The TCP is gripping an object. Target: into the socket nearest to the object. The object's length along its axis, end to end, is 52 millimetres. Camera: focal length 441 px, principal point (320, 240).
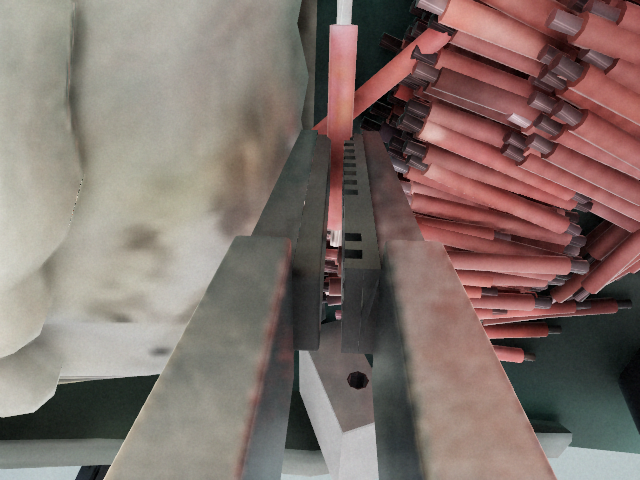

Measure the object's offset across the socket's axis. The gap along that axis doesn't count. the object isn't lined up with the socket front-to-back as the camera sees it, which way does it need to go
back, away from the camera
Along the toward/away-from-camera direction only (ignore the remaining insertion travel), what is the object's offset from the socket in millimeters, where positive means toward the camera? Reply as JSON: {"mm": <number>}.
{"mm": 2}
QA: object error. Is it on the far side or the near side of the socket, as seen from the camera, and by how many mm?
Near side, 2 mm
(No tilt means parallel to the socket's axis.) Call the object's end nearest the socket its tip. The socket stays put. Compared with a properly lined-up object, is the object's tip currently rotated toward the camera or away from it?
The tip is rotated 7° toward the camera.
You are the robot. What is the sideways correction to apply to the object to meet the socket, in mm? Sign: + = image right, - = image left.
+9 mm
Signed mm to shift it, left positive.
-9 mm
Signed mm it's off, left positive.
9 mm
